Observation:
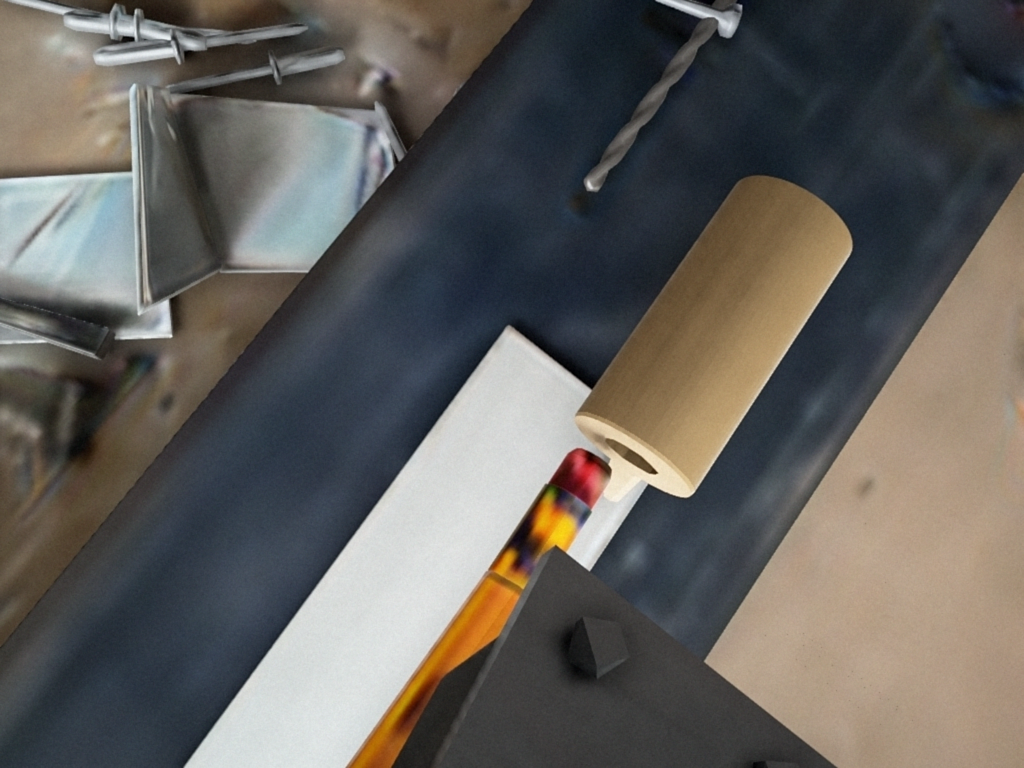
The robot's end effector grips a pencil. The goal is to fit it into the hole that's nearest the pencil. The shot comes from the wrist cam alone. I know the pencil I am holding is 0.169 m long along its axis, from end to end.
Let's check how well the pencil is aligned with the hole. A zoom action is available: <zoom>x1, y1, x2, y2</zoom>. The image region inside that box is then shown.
<zoom>440, 310, 740, 610</zoom>
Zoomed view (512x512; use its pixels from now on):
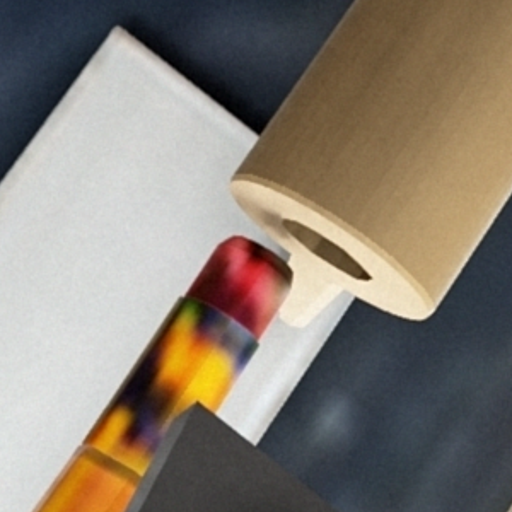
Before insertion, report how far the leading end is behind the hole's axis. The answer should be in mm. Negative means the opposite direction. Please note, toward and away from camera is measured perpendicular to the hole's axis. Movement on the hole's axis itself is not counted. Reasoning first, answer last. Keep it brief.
Leading end at x=264, y=254, hole at x=326, y=250
Gap along the axis ≈ 3.1 mm
Pushed straight in, it lands at x=284, y=226
Its miss has a component of 3.6 px away from the viewer
Scale that way ≈ 2.37 px/mm
Offset = 3.6 / 2.37 = 1.5 mm
Final answer: +1.5
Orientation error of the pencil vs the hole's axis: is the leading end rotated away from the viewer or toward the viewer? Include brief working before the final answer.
If it were straight, the pencil would be seen about 79° from end-on
It's seen about 73° from end-on
Its rear end leans 79 - 73 = 6° toward the viewer, so its leading end points away from the viewer
Final answer: away
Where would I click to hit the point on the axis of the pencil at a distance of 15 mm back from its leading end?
x=169, y=393
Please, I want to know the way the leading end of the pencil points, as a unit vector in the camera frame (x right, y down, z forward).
[0.57, -0.77, 0.30]
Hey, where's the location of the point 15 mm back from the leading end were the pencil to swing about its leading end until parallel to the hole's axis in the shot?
x=168, y=395
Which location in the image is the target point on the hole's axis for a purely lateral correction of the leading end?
x=306, y=279
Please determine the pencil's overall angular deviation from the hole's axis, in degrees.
6 degrees
